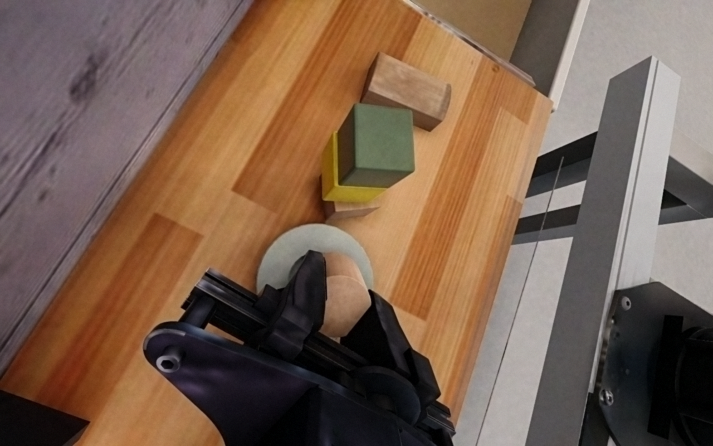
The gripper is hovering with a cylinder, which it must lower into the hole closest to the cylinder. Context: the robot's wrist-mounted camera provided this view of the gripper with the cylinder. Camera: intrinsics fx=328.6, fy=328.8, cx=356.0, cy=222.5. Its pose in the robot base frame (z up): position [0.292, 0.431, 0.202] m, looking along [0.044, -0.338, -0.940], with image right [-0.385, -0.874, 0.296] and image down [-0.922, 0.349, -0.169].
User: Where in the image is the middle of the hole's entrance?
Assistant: (318, 281)
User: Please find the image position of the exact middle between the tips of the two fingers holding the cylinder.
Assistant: (338, 290)
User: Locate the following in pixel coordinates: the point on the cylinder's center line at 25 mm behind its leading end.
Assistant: (336, 303)
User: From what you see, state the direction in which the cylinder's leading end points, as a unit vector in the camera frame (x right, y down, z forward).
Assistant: [-0.14, -0.25, 0.96]
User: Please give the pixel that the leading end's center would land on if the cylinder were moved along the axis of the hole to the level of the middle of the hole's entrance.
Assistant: (328, 279)
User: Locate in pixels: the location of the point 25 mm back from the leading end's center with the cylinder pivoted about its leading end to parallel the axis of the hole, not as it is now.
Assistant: (345, 278)
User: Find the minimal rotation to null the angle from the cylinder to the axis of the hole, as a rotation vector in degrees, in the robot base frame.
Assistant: [17, 20, 0]
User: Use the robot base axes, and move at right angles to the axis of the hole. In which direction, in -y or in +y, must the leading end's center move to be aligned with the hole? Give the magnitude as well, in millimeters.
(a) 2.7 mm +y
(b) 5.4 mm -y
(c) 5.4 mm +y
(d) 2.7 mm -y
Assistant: c
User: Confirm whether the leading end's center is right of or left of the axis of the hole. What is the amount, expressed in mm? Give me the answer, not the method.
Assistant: right, 5.3 mm
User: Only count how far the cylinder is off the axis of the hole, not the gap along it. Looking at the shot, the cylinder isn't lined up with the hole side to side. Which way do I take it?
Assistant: Left
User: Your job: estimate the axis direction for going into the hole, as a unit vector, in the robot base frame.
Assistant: [0.00, 0.00, -1.00]
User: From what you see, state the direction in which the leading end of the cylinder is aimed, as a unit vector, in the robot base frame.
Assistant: [0.33, -0.29, -0.90]
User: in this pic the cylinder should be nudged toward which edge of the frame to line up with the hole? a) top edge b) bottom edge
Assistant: b
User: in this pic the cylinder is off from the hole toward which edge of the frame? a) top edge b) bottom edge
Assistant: a
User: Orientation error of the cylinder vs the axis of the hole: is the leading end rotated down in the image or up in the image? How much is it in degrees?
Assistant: up, 25°
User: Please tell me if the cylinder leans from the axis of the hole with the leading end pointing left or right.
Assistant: right
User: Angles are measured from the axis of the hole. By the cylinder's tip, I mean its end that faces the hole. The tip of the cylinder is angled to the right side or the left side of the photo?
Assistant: It is angled to the right side.
